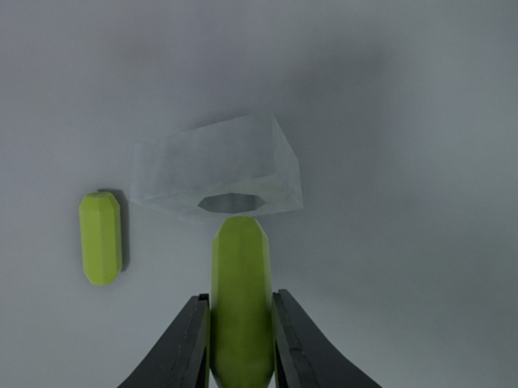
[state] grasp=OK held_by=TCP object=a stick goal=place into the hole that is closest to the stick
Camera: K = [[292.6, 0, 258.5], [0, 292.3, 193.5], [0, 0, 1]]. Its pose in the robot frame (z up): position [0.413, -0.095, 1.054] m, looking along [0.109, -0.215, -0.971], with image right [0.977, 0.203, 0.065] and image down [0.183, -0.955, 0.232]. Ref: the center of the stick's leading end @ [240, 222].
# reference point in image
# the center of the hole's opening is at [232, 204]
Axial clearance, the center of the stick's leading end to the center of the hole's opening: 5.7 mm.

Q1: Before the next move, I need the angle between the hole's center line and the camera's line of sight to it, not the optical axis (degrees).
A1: 73
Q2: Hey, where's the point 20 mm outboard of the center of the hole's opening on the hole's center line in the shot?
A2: [233, 260]
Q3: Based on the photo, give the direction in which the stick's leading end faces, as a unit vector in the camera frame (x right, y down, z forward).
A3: [-0.05, -0.87, 0.49]
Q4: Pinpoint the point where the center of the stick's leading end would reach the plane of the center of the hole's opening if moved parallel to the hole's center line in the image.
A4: [239, 207]
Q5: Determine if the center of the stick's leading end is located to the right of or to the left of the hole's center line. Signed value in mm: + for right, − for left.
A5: 3
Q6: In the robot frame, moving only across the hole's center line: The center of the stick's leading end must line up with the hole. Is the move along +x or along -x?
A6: -x
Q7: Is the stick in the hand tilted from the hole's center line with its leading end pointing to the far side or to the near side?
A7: Far side
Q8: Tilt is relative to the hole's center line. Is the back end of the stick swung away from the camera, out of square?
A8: No
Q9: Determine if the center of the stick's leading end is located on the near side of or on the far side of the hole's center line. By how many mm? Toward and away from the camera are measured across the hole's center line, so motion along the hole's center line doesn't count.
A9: 5 mm to the far side
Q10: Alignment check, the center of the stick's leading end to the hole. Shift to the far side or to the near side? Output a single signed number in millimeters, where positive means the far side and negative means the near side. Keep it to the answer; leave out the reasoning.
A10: -5
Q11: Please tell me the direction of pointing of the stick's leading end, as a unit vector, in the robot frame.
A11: [-0.16, 0.71, -0.68]
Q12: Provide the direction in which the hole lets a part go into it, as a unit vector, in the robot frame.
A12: [-0.19, 0.82, -0.54]
